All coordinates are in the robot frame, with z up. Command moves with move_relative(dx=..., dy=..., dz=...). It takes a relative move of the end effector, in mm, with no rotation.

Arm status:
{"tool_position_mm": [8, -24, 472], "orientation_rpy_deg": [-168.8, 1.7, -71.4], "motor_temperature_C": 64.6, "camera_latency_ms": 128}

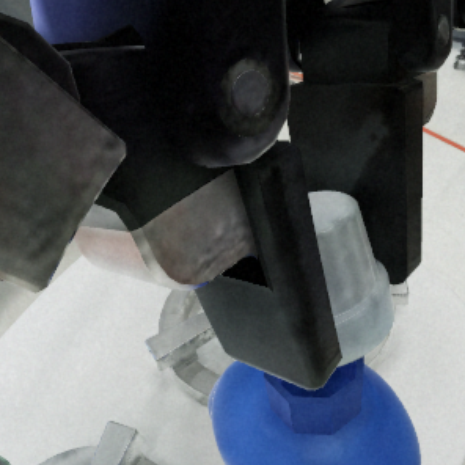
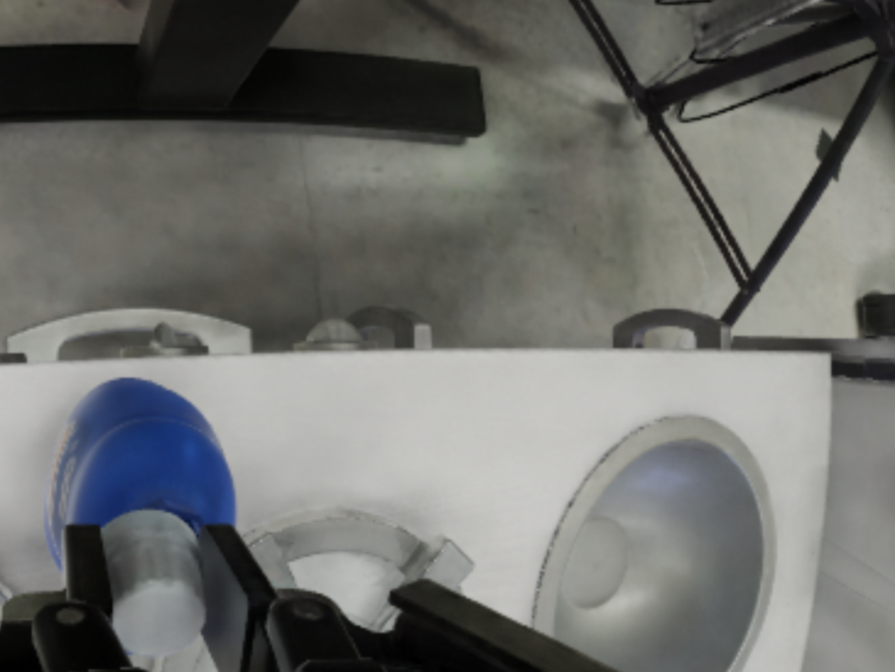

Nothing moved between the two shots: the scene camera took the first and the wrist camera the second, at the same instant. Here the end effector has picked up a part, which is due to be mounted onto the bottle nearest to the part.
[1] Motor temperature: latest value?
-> 64.6 C
